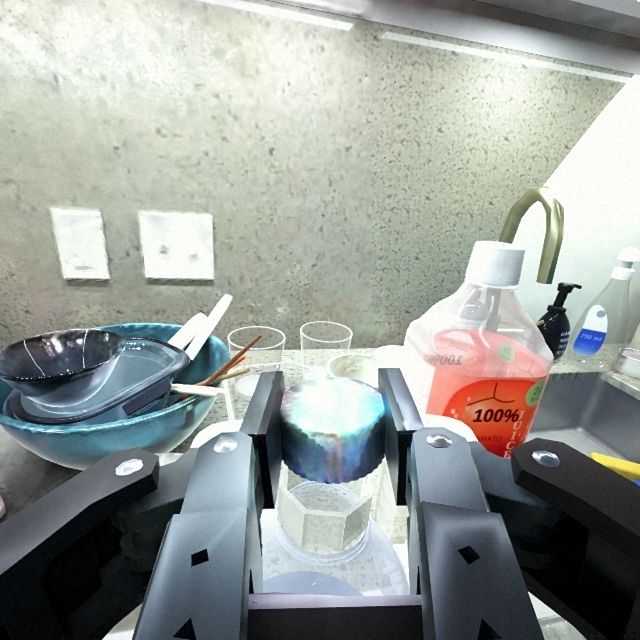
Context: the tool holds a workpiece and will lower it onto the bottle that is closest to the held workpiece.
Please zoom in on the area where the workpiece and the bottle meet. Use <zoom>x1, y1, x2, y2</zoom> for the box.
<zoom>220, 360, 430, 570</zoom>
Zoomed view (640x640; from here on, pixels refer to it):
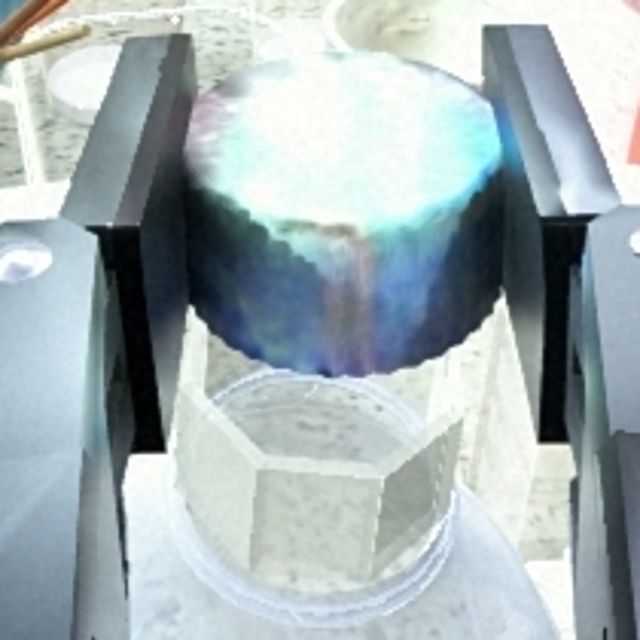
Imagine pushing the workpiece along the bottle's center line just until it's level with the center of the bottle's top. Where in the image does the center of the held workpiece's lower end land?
x=339, y=284
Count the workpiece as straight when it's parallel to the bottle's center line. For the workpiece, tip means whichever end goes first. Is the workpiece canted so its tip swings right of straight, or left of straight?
Right
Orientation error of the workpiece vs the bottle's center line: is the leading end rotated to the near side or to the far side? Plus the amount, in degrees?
1° to the near side
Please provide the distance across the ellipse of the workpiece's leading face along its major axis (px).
324
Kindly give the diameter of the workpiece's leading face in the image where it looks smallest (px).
215
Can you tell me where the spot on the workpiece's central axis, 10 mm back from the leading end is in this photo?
x=340, y=176
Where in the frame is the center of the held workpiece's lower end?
x=342, y=258
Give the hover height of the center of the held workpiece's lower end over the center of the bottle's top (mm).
3.4
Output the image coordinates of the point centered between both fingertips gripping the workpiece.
x=339, y=110
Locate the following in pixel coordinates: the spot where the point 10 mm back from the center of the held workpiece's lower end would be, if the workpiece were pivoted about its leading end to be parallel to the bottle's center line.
x=351, y=178
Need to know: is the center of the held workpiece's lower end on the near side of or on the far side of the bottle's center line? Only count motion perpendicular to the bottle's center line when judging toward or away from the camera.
Far side
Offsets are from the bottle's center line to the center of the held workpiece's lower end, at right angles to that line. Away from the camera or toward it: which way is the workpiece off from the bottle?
away
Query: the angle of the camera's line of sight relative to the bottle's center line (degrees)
46
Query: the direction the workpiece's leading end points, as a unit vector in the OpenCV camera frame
[0.03, 0.95, 0.32]
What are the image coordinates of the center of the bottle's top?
x=324, y=355
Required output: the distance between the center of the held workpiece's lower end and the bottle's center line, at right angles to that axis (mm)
10.2
